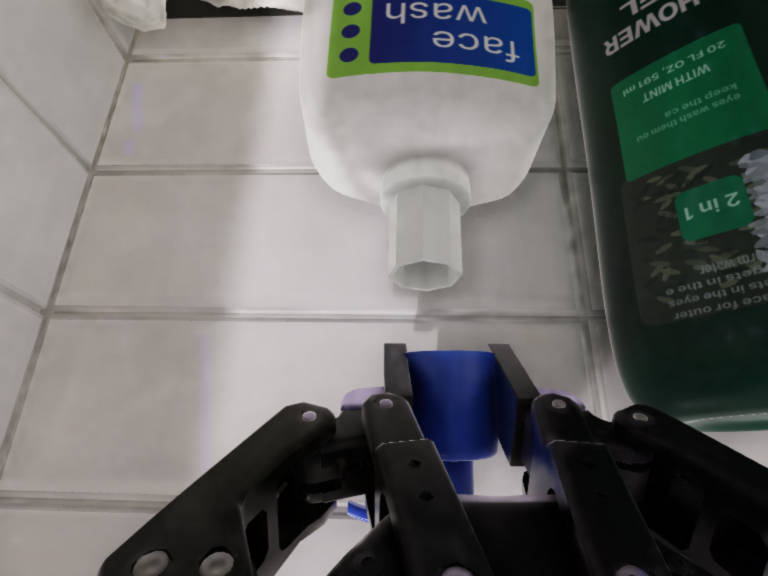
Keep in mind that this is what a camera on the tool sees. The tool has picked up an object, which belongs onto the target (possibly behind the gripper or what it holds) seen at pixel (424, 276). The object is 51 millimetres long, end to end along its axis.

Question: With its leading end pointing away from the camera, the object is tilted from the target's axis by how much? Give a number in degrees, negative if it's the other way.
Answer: -13

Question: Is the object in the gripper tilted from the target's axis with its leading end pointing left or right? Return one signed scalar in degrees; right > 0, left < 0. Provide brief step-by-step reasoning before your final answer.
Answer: Leading end at (447, 353)
30 mm back along its center line: (449, 451)
If it were straight, that would be at (450, 451)
The difference has a component of 0.4 px right
At about 3.32 px/mm, that's 0.4 / 3.32 = 0.1 mm
Its back end leans asin(0.1 / 30) = 0° that way
So: 0

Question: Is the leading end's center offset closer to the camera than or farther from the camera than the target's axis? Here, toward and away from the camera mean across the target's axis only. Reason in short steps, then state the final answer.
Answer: Leading end at (447, 353), target at (424, 276)
Gap along the axis ≈ 26.4 mm
Pushed straight on, it lands at (446, 279)
Its miss has a component of 3.5 px farther from the camera
Scale that way ≈ 1.27 px/mm
Offset = 3.5 / 1.27 = 2.8 mm
So: farther

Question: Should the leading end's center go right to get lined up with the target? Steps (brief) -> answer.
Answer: Leading end at (447, 353), target at (424, 276)
Gap along the axis ≈ 26.4 mm
Pushed straight on, it lands at (446, 279)
Its miss has a component of 21.2 px right
Scale that way ≈ 2.96 px/mm
Offset = 21.2 / 2.96 = 7.2 mm
So: no

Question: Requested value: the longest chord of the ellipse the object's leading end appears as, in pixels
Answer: 94 px

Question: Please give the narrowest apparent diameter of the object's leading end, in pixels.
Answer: 7 px

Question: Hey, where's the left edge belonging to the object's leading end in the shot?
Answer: (400, 353)

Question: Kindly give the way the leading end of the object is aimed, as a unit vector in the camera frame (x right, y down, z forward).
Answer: [0.00, -0.98, 0.19]

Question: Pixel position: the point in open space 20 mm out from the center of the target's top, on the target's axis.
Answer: (425, 332)

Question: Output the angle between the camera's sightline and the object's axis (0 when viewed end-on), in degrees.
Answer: 86 degrees

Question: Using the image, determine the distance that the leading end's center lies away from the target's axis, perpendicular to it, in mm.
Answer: 7.7 mm
